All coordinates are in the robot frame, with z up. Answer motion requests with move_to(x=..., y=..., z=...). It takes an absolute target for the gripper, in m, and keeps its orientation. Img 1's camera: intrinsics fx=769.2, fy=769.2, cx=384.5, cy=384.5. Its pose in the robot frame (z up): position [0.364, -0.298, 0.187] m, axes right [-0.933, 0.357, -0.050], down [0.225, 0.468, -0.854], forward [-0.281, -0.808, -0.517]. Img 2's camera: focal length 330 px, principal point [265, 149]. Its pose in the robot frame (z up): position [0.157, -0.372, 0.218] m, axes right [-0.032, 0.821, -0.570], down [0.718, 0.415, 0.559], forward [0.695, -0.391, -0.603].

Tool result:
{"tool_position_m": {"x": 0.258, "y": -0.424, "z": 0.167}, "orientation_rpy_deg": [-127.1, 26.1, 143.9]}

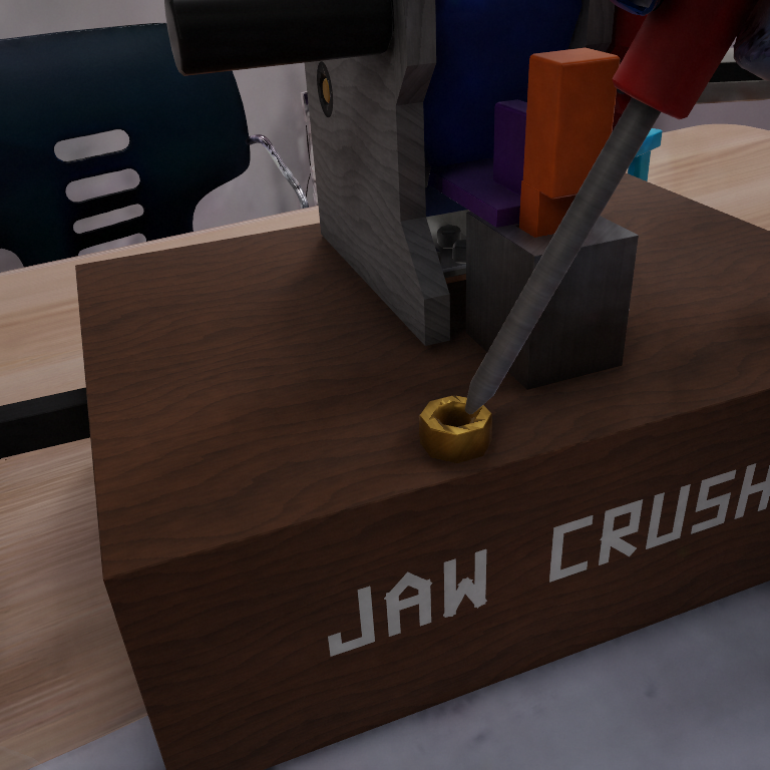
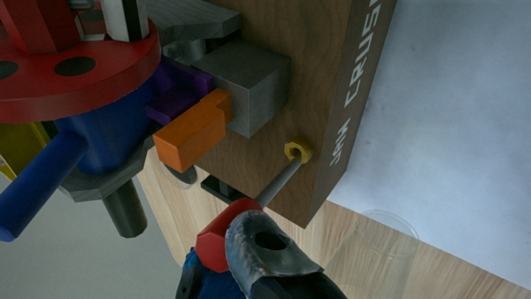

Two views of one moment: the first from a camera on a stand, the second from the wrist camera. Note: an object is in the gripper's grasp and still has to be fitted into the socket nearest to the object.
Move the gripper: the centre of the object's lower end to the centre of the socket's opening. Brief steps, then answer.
Now at {"x": 0.258, "y": -0.424, "z": 0.167}
Move by {"x": 0.001, "y": -0.005, "z": -0.003}
x: 0.258 + 0.001 = 0.259
y: -0.424 - 0.005 = -0.429
z: 0.167 - 0.003 = 0.164
Final answer: move_to(x=0.259, y=-0.429, z=0.164)
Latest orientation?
[-127.1, 26.1, 143.9]
